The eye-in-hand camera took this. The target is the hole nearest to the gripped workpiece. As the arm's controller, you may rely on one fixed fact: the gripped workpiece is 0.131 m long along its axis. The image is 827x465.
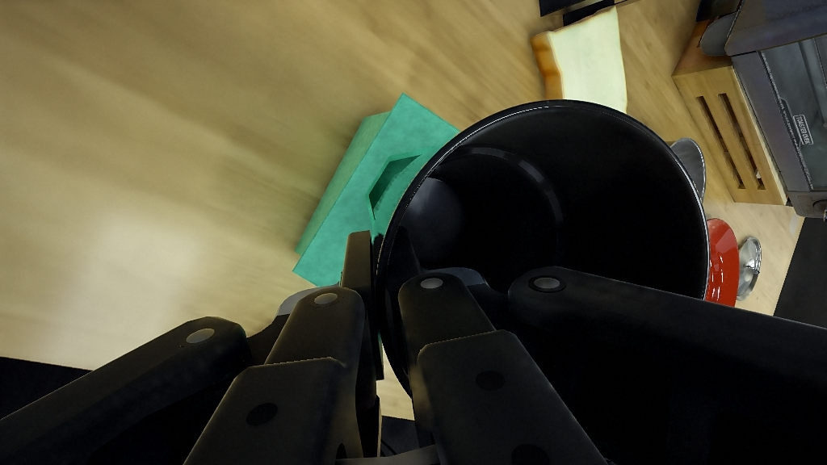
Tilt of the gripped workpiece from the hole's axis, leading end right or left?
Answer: left
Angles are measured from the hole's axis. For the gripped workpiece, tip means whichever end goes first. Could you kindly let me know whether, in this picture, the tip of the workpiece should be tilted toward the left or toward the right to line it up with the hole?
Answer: The tip should be tilted toward the right.
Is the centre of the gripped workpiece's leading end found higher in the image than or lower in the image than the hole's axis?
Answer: lower
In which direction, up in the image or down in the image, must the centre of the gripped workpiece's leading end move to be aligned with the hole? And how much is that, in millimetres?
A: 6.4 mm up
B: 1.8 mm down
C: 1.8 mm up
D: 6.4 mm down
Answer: A
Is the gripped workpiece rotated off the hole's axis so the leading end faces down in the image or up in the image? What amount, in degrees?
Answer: 3 deg up
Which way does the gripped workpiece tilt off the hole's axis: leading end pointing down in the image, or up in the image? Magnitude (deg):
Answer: 3 deg up
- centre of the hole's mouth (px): x=423, y=205
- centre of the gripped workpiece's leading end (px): x=423, y=217
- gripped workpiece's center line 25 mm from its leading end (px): x=435, y=223
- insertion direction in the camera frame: [-0.06, -0.09, 0.99]
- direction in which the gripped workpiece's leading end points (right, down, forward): [-0.19, -0.15, 0.97]
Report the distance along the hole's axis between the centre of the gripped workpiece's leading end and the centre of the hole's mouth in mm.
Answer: Unclear from nearly end-on: about 0 to 10 mm. A side view would settle it.
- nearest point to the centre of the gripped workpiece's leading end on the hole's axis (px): x=424, y=205
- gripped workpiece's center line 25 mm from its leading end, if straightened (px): x=428, y=220
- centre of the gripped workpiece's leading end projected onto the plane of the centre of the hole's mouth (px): x=423, y=216
